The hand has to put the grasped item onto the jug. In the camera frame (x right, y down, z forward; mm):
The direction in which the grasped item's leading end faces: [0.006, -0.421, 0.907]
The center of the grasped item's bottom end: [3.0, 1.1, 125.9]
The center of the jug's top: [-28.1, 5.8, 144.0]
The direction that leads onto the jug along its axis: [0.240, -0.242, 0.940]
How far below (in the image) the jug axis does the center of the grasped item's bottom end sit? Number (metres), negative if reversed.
-0.0091

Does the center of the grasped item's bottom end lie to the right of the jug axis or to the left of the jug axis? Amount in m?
0.0342 m right

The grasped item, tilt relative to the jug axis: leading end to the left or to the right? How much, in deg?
13° left

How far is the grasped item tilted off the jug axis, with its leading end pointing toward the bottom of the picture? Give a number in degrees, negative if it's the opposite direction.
-10
